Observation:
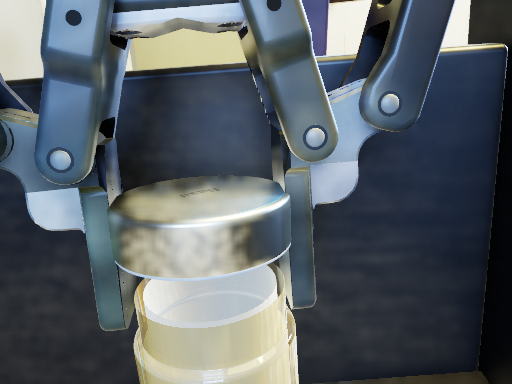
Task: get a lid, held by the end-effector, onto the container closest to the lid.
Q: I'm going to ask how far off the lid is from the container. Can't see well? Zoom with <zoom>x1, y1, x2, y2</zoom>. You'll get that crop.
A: <zoom>100, 114, 370, 384</zoom>
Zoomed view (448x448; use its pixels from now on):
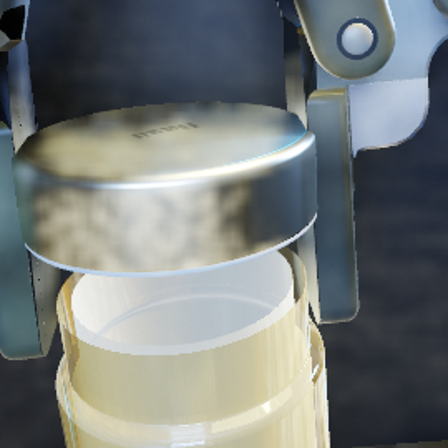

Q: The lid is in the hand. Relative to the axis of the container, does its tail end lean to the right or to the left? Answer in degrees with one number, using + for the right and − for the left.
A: 2

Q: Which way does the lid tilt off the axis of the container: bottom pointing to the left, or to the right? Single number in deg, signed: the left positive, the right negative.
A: 2

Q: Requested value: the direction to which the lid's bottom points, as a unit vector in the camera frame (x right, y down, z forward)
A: [0.05, 0.97, 0.24]

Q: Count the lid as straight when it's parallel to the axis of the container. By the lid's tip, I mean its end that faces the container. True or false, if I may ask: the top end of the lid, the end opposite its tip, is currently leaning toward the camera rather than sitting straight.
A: False

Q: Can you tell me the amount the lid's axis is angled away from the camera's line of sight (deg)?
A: 70°

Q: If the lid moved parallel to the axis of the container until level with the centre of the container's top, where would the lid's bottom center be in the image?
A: (188, 346)

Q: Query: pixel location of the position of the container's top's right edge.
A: (316, 325)

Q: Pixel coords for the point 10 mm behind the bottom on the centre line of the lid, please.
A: (167, 152)

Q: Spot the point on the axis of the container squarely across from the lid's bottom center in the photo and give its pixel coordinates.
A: (174, 213)

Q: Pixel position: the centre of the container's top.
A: (189, 344)

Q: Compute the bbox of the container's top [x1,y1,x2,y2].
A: [59, 280, 317, 432]

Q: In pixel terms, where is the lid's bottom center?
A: (172, 215)
